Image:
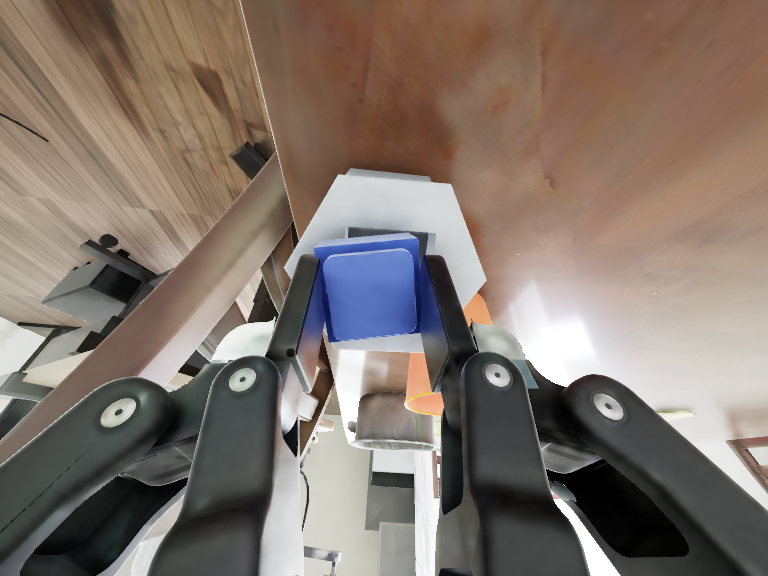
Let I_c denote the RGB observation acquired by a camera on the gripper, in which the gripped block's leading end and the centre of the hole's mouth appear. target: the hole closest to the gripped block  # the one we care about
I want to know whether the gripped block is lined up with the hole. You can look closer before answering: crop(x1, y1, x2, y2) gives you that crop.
crop(250, 140, 470, 360)
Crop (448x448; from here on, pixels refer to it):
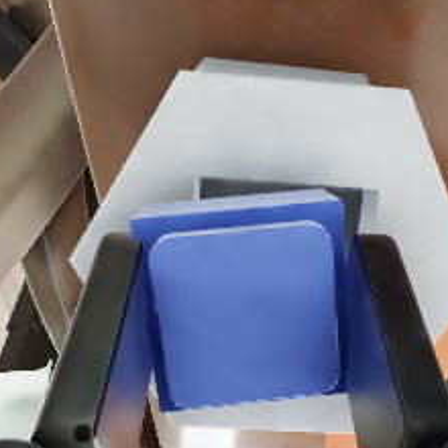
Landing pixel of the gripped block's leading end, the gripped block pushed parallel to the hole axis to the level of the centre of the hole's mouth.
(245, 277)
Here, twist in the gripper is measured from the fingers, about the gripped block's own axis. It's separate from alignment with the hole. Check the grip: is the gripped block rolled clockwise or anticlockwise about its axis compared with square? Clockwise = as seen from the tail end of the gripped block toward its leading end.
anticlockwise
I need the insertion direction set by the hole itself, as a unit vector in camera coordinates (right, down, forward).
[-0.04, -0.31, 0.95]
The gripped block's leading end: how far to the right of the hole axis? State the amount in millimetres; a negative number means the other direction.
-6.9
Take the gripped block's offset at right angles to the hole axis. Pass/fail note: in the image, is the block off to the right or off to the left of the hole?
Off to the left
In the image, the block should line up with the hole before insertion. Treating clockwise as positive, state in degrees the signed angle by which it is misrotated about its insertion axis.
-9.0°
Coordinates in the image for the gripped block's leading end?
(244, 280)
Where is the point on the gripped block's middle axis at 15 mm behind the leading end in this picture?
(246, 303)
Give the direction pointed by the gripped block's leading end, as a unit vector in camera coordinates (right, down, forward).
[-0.07, -0.28, 0.96]
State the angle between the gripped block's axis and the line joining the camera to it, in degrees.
14.2°
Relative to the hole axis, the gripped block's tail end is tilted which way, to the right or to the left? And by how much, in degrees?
right, 1.7°
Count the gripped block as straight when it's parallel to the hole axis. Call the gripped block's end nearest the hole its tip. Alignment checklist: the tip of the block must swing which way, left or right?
right
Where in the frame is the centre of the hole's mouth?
(280, 273)
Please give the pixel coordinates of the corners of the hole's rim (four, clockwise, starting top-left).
(193, 176), (379, 189), (357, 360), (188, 351)
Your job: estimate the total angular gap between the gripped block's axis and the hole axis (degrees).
2.4°
